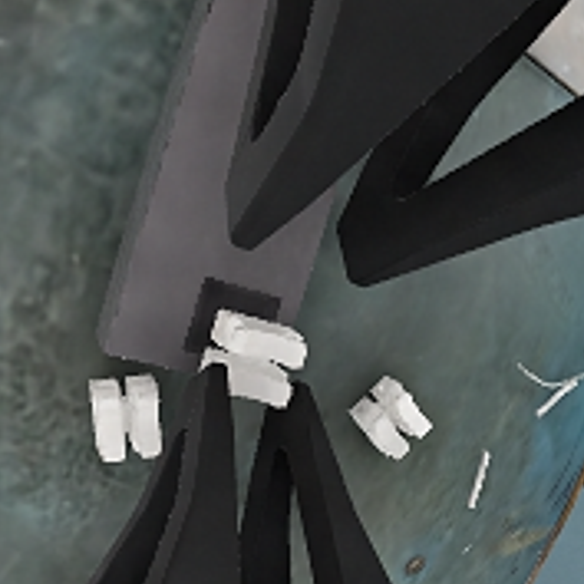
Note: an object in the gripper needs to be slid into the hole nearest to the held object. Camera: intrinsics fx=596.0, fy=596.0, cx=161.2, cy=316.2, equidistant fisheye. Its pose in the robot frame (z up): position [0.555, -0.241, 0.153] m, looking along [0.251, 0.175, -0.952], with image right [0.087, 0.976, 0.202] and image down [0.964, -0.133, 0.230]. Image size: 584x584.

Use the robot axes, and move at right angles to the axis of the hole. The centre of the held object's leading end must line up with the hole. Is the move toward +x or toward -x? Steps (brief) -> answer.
Move to the right ≈ -2.1 mm, along [0.09, 1.00, 0.00]
Move toward the bottom of the picture ≈ -6.1 mm, along [1.00, -0.09, 0.00]
x: -2.1 × 0.09 + -6.1 × 1.0 = -6.3 mm
So: -x
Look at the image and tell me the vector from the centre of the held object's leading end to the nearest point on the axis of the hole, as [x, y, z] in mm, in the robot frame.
[-6.3, -1.5, 0.0]
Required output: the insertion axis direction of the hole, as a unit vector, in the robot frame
[0.00, 0.00, -1.00]
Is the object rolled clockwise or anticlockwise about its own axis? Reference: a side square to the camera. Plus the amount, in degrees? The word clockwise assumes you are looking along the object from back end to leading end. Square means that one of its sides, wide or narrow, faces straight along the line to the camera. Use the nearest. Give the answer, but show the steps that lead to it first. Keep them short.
Across its leading end, its midline runs from [232, 383] to [255, 317]
Square to the camera, that would run from [219, 376] to [268, 325]
So it's rolled about 27° anticlockwise
So: 27° anticlockwise
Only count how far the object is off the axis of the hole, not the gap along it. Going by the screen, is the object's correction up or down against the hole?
The correction is up on the screen.
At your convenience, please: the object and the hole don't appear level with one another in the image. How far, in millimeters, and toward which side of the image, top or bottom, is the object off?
Toward the bottom, 6.1 mm
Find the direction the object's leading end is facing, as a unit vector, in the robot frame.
[-0.02, 0.01, -1.00]
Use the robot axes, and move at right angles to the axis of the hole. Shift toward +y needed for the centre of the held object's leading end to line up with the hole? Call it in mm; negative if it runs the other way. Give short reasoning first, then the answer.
Move to the right ≈ -2.1 mm, along [0.09, 1.00, 0.00]
Move toward the bottom of the picture ≈ -6.1 mm, along [1.00, -0.09, 0.00]
y: -2.1 × 1.0 + -6.1 × -0.09 = -1.6 mm
So: -1.6
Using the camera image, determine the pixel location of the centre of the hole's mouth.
[233, 324]
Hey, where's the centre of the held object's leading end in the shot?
[244, 350]
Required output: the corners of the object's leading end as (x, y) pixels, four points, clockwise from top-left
[219, 307], [290, 327], [267, 391], [196, 374]
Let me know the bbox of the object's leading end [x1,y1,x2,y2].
[196, 307, 290, 391]
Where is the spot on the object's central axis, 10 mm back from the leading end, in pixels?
[258, 364]
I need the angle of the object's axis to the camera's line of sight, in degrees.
26
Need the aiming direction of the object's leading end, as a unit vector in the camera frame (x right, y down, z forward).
[-0.19, -0.25, 0.95]
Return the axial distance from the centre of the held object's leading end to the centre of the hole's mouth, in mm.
2.6
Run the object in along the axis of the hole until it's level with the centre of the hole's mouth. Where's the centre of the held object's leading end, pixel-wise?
[240, 347]
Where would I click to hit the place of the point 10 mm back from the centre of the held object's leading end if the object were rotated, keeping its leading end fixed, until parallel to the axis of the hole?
[258, 363]
